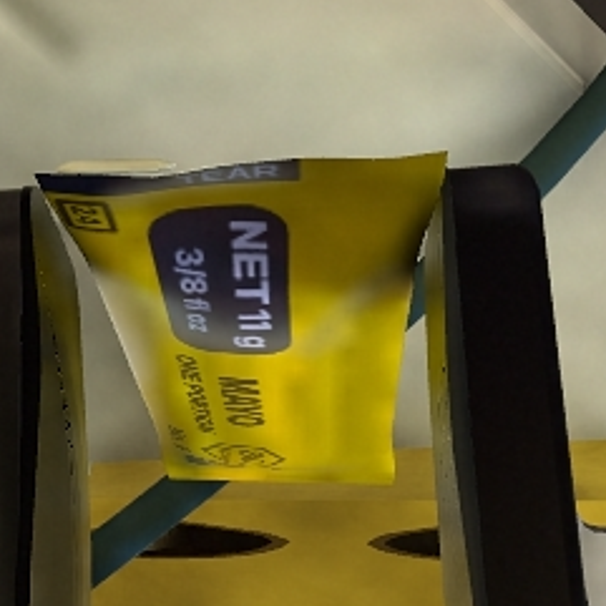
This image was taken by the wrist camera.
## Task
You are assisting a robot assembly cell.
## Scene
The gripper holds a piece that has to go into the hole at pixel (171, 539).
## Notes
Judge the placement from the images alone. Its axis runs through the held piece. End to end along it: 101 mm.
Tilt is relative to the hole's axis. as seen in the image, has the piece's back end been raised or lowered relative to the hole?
it's been lowered.
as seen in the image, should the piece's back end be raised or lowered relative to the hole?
it should be raised.
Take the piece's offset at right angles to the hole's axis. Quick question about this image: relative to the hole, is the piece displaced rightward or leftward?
It's displaced rightward.
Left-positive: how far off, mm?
-20.6 mm
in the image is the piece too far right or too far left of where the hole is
too far right
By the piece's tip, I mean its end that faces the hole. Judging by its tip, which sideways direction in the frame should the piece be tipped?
Right
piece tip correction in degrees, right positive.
6
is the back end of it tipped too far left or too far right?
right
